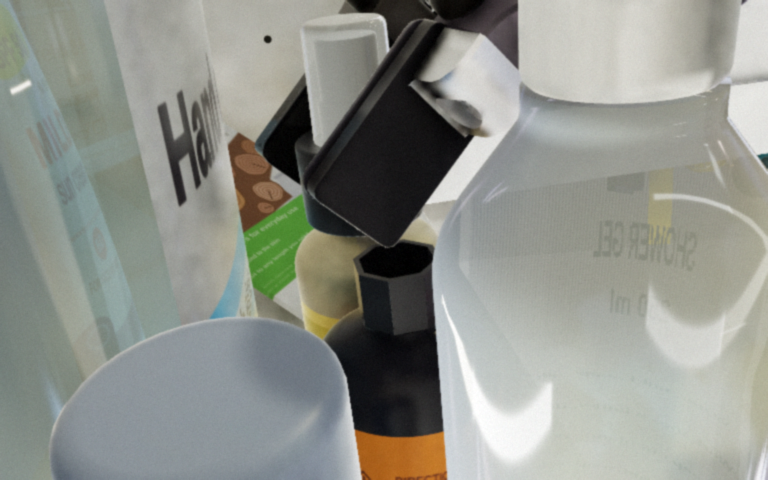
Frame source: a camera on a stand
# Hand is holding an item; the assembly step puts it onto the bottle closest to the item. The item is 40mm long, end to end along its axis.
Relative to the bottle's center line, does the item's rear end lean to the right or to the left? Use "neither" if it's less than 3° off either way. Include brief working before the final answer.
Lower end at (365, 211)
30 mm back along its center line: (348, 72)
If it were straight, that would be at (349, 72)
The difference has a component of 0.4 px to the left
At about 5.08 px/mm, that's 0.4 / 5.08 = 0.1 mm
Its rear end leans asin(0.1 / 30) = 0° that way
Final answer: neither

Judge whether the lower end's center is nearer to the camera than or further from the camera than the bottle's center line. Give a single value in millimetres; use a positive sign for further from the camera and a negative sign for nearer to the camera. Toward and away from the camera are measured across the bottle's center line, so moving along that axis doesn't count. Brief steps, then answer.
Lower end at (365, 211), bottle at (396, 259)
Gap along the axis ≈ 14.2 mm
Pushed straight on, it lands at (372, 269)
Its miss has a component of 7.3 px nearer to the camera
Scale that way ≈ 2.03 px/mm
Offset = 7.3 / 2.03 = 3.6 mm
Final answer: -3.6

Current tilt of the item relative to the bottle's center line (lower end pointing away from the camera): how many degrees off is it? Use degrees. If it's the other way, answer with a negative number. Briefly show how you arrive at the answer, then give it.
If it were straight, the item would be seen about 67° from end-on
It's seen about 67° from end-on
Its rear end leans 67 - 67 = 0°
Final answer: 0

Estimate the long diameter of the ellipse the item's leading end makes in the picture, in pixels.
118 px

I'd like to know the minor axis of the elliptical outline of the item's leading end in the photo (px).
48 px

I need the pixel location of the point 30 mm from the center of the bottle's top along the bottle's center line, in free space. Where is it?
(384, 133)

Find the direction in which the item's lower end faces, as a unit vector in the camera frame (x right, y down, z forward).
[0.10, 0.89, 0.44]
